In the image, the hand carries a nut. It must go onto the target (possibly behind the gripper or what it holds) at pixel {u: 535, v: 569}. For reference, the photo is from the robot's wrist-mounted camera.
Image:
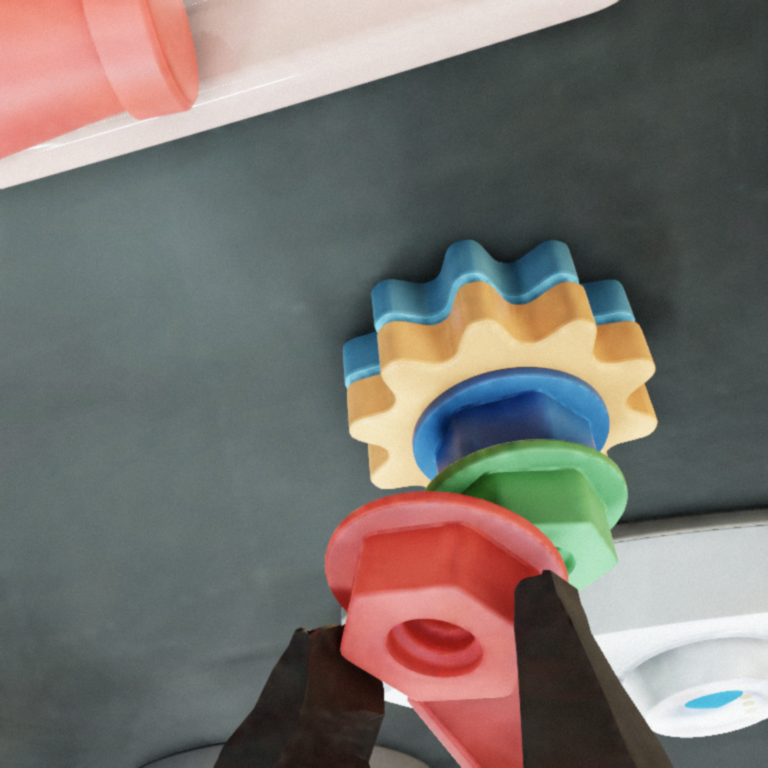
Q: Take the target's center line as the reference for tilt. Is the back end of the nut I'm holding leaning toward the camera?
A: Yes.
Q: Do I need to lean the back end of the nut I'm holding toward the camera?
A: No.
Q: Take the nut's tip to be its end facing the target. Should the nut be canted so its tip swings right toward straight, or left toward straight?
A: Left
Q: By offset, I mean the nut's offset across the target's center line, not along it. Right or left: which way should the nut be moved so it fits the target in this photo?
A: right
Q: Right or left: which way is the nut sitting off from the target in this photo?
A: left
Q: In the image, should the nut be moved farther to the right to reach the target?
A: Yes
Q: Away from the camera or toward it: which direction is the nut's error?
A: Toward the camera.
